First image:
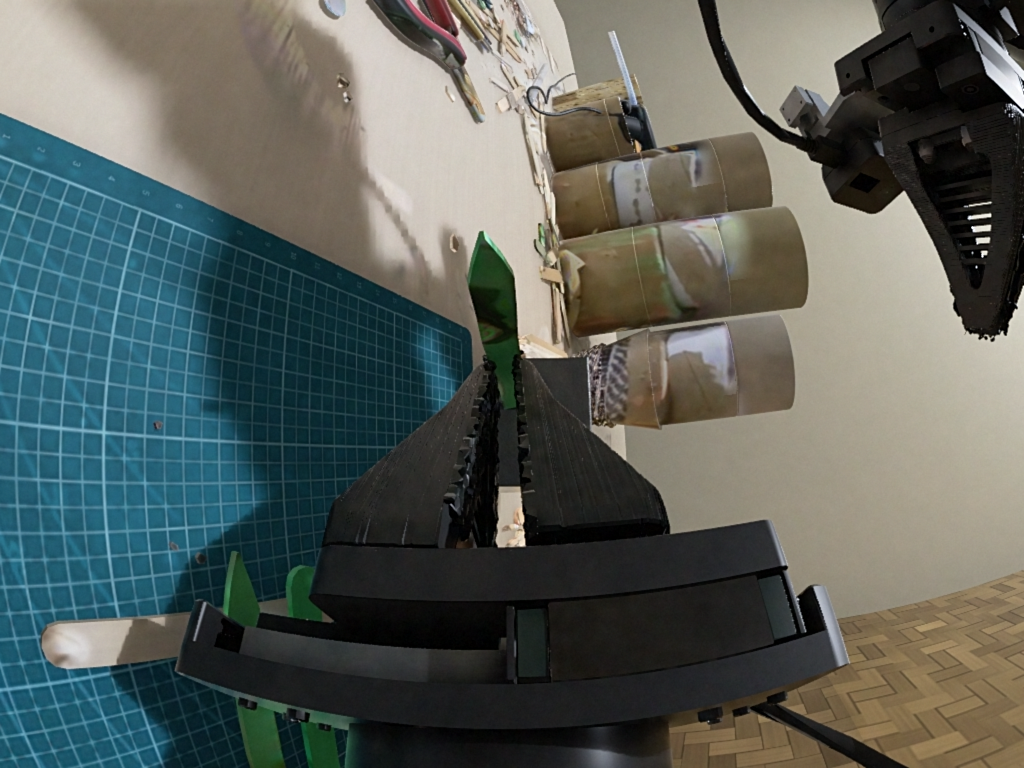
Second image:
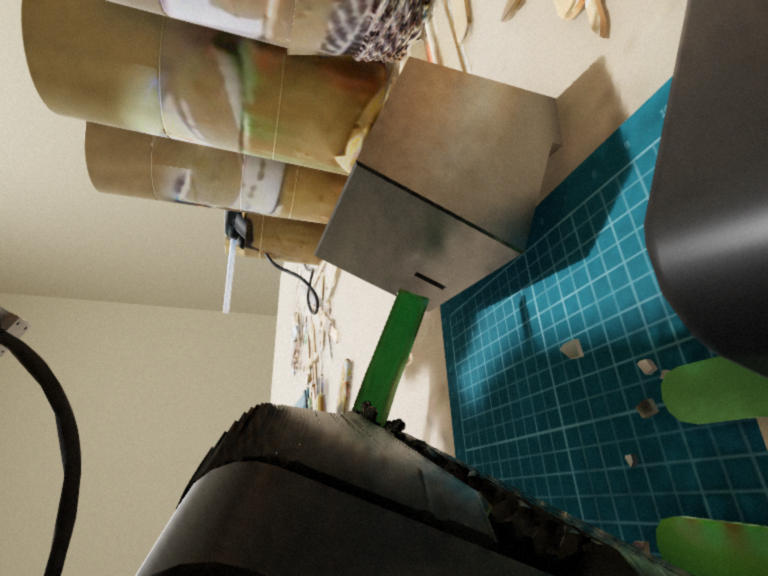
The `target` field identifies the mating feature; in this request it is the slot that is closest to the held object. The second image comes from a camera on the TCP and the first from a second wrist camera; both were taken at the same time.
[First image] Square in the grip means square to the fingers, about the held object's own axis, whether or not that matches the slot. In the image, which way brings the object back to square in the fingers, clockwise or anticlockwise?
clockwise
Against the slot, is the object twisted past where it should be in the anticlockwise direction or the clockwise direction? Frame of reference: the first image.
anticlockwise
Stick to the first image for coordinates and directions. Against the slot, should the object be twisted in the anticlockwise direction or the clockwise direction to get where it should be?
clockwise
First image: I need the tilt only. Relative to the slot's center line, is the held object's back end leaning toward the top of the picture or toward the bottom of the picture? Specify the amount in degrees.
up, 1 degree
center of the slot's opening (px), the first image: (507, 406)
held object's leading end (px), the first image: (515, 405)
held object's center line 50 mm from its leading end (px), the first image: (506, 362)
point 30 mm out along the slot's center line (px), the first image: (501, 386)
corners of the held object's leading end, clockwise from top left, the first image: (503, 405), (525, 400), (526, 405), (504, 409)
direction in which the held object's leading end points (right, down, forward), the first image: [0.06, 0.30, 0.95]
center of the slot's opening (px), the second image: (430, 281)
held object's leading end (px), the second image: (414, 293)
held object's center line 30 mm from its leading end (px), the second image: (378, 389)
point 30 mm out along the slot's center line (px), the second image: (397, 371)
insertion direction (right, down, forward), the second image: [0.34, -0.84, 0.41]
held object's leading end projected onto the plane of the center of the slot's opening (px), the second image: (421, 274)
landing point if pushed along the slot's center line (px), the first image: (515, 409)
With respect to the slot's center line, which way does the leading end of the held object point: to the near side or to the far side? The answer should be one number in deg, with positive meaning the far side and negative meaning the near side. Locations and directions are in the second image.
-1
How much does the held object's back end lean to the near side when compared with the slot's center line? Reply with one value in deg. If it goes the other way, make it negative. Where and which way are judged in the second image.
-1
